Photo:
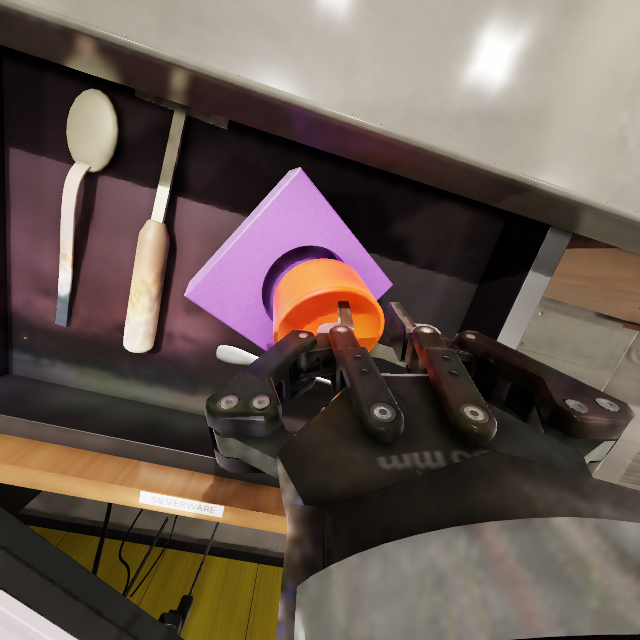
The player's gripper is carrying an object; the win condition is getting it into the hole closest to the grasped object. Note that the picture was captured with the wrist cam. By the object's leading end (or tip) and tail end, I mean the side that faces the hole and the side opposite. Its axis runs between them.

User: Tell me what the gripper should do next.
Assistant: Tilt the object's tail end 7.1 deg right and 14.3 deg up in the image, pivoting on its leading end. Shift the object 5 mm left and 2 mm up in the image. Then push it straight in.
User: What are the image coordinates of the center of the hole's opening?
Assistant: [308, 292]
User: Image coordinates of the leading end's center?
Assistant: [319, 298]
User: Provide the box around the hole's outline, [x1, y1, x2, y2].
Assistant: [261, 245, 351, 333]
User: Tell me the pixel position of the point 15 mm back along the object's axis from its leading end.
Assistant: [323, 313]
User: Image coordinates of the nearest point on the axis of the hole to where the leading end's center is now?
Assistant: [312, 297]
